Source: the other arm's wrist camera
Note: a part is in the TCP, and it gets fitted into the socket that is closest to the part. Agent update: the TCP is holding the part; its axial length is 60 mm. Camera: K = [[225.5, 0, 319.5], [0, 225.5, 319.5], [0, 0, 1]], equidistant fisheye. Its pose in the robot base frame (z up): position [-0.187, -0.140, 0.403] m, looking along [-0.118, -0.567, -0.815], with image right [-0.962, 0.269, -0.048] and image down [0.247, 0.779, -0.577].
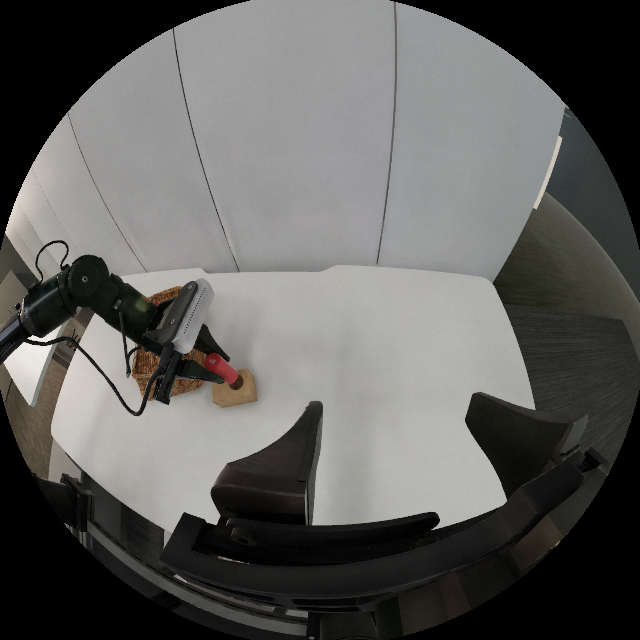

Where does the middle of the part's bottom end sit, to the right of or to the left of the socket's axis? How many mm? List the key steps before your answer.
Leading end at [230, 376], socket at [235, 382]
Gap along the axis ≈ 35.9 mm
Pushed straight in, it lands at [238, 383]
Its miss has a component of 2.6 px to the right
Scale that way ≈ 0.5 px/mm
Offset = 2.6 / 0.5 = 5.2 mm
Answer: 5.2 mm right
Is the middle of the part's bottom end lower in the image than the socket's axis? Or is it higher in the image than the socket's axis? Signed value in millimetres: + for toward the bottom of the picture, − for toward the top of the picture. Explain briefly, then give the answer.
Leading end at [230, 376], socket at [235, 382]
Gap along the axis ≈ 35.9 mm
Pushed straight in, it lands at [238, 383]
Its miss has a component of 1.3 px toward the bottom of the picture
Scale that way ≈ 0.53 px/mm
Offset = 1.3 / 0.53 = 2.5 mm
Answer: 2.5
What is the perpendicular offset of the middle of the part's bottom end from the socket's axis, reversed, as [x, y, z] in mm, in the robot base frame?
[4.2, -3.8, 0.0]
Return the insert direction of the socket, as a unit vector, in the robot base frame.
[0.00, 0.00, -1.00]
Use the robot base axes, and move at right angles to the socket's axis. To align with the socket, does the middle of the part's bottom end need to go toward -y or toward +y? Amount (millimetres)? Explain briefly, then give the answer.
Move to the right ≈ -5.1 mm, along [-0.96, 0.27, 0.00]
Move toward the bottom of the picture ≈ -2.6 mm, along [0.27, 0.96, 0.00]
y: -5.1 × 0.27 + -2.6 × 0.96 = -3.9 mm
Answer: 3.9 mm -y
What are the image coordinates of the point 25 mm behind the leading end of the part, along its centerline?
[223, 370]
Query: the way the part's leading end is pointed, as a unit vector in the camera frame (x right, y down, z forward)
[0.13, 0.57, 0.81]
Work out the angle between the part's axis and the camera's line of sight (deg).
36
